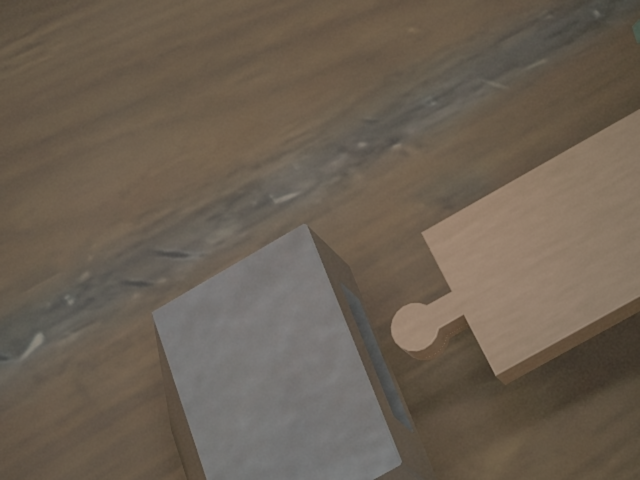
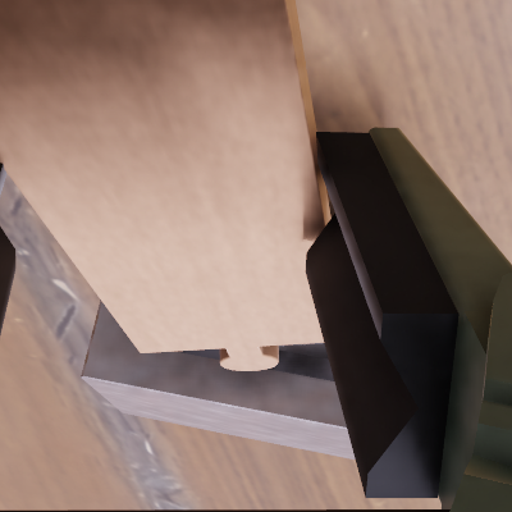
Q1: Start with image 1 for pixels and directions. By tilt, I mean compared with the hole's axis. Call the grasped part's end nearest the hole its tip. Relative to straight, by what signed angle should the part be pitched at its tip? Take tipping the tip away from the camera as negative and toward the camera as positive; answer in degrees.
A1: -3°
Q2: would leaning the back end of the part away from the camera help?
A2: no
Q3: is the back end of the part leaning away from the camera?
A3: yes
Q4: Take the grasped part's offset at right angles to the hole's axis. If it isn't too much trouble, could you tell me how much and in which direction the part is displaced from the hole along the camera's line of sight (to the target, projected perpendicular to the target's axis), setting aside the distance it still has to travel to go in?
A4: 3.6 mm toward the camera
